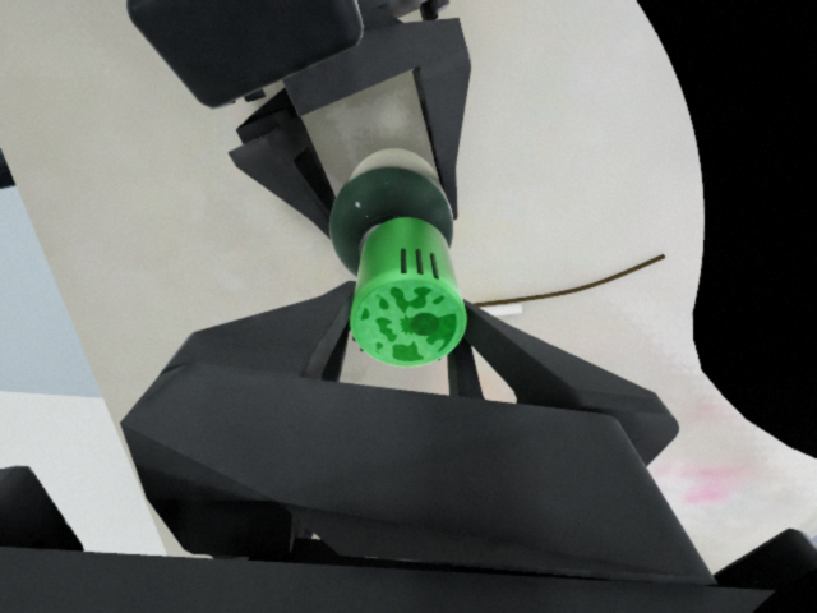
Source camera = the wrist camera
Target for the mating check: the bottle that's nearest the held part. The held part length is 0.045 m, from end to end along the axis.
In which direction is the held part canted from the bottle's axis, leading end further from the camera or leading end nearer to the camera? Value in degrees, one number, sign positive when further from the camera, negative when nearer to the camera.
-5
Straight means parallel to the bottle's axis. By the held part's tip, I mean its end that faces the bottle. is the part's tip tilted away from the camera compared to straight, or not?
no
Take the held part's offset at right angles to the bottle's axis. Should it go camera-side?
Yes.
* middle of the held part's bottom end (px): (405,259)
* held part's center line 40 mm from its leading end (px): (408,316)
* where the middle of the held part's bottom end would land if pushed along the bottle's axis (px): (405,256)
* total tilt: 5°
